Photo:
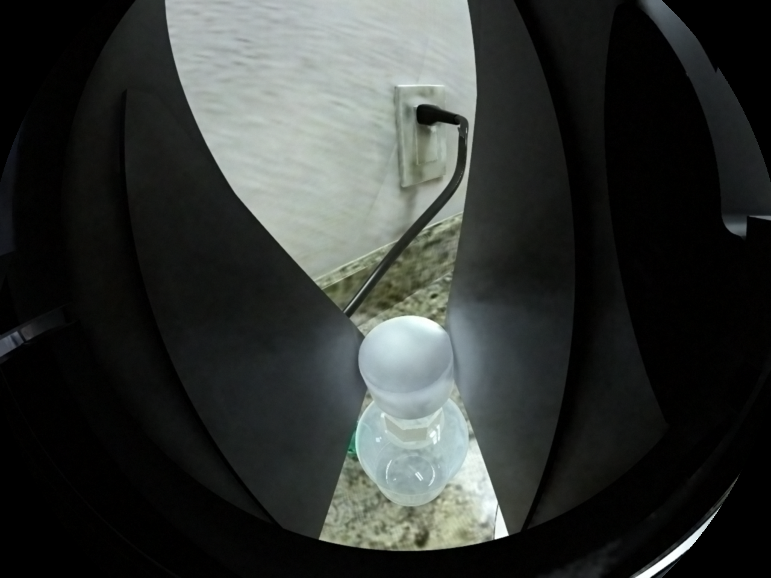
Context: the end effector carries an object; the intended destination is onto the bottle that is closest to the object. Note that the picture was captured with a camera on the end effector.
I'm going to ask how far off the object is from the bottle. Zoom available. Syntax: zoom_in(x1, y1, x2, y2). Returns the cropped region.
zoom_in(350, 320, 480, 450)
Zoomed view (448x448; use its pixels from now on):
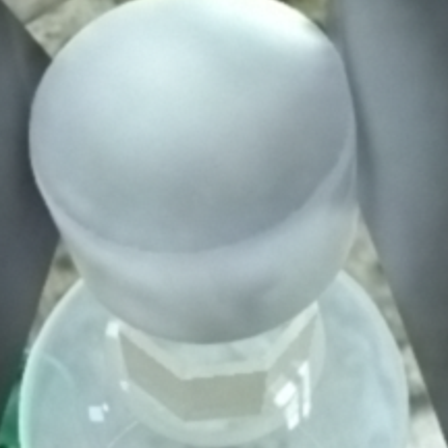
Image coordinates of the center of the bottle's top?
(214, 284)
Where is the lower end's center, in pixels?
(211, 211)
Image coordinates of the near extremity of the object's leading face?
(212, 345)
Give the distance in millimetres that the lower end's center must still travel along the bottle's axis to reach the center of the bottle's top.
14.1 mm
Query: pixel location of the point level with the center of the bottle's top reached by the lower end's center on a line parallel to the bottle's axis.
(212, 272)
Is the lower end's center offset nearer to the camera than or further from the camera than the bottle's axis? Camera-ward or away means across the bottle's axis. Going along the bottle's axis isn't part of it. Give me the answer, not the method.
Further
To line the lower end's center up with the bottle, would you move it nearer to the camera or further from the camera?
Nearer
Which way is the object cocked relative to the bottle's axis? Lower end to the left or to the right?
Right
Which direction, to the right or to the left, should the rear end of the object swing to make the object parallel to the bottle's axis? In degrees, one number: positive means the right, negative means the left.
6
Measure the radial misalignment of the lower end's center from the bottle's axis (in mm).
1.5 mm
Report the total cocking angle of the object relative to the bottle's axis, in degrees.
6°
